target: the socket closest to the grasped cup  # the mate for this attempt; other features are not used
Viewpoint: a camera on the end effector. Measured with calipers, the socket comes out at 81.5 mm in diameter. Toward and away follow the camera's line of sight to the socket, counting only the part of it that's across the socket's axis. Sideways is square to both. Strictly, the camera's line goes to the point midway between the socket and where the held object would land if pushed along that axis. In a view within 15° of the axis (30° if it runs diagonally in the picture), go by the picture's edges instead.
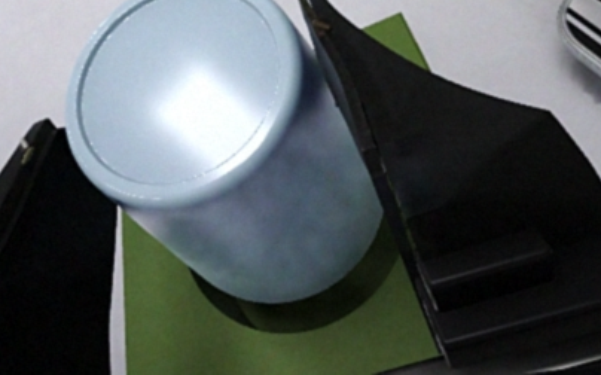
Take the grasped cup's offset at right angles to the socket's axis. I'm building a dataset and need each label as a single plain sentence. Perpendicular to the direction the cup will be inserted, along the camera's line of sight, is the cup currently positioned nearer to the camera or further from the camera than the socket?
It is positioned further from the camera.

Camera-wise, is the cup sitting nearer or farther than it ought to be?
farther

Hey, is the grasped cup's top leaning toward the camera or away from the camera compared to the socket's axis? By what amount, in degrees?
toward, 11°

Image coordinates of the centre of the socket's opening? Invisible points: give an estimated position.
[285, 203]

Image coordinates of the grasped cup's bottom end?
[270, 181]

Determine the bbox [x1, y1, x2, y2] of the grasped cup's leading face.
[168, 79, 386, 302]

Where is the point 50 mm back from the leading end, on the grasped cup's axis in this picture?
[220, 128]

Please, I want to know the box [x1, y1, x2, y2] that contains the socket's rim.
[182, 99, 409, 333]

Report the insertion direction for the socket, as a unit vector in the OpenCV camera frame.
[0.45, 0.53, 0.72]

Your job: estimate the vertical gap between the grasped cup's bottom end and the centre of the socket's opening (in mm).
7.3 mm

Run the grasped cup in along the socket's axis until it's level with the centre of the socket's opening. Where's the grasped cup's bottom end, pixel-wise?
[277, 190]
